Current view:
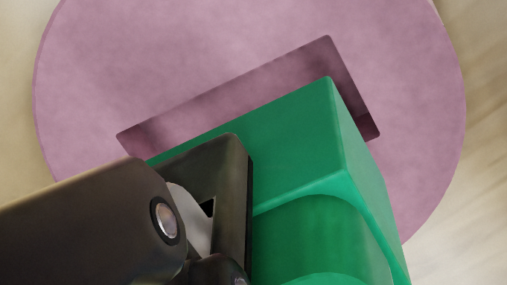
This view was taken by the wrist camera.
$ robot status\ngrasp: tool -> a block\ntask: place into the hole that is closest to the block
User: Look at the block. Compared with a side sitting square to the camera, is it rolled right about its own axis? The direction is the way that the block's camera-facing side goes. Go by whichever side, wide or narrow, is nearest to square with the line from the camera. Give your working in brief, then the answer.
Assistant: Across its leading end, its midline runs from (123, 234) to (358, 130)
Square to the camera, that would run from (100, 174) to (368, 195)
So it's rolled about 33° left
=> No

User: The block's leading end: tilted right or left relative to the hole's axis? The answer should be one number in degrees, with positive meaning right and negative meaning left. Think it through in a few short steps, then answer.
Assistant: Leading end at (235, 185)
10 mm back along its center line: (233, 210)
If it were straight, that would be at (231, 210)
The difference has a component of 2.3 px right
At about 4.53 px/mm, that's 2.3 / 4.53 = 0.5 mm
Its back end leans asin(0.5 / 10) = 3° that way, so its leading end points left
=> -3

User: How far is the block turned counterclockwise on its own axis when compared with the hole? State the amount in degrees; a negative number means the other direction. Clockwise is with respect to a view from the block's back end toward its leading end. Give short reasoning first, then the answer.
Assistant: Across its leading end, its midline runs from (123, 234) to (358, 130)
Matched to the hole, that would run from (124, 235) to (358, 129)
So it's rolled about 0°
=> 0

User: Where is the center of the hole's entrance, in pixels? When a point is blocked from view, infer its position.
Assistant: (246, 135)

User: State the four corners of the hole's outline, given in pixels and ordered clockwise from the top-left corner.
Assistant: (114, 135), (328, 33), (381, 135), (177, 220)

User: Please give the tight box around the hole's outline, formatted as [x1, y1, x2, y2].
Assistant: [114, 33, 381, 220]

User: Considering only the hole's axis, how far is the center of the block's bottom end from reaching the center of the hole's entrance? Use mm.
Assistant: 24.2 mm

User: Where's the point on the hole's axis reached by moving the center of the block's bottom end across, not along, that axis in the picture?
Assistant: (237, 186)

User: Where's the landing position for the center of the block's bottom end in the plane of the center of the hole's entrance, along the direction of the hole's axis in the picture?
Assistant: (244, 134)
